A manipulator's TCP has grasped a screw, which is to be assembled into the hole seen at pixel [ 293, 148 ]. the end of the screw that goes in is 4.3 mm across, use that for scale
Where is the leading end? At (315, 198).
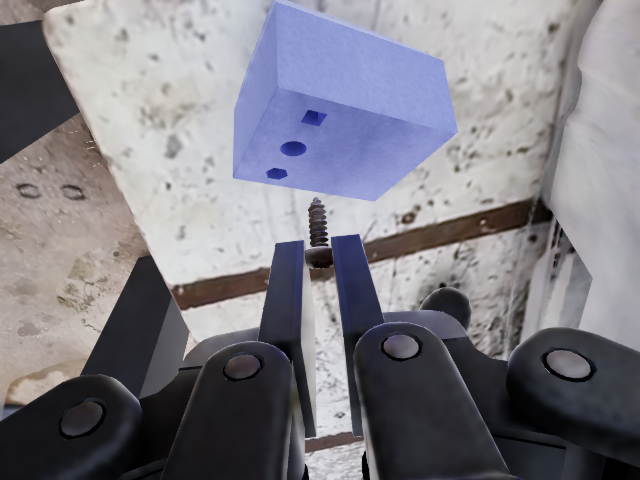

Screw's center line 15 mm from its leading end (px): (319, 257)
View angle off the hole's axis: 56 degrees
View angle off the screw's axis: 62 degrees
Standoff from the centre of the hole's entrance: 0.013 m
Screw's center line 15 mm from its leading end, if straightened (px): (319, 257)
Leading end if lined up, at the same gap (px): (295, 195)
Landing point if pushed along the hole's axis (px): (313, 151)
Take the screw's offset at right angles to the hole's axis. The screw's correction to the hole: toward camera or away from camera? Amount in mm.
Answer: Toward camera, 2 mm.
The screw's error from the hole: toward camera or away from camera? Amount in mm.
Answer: Away from camera, 2 mm.
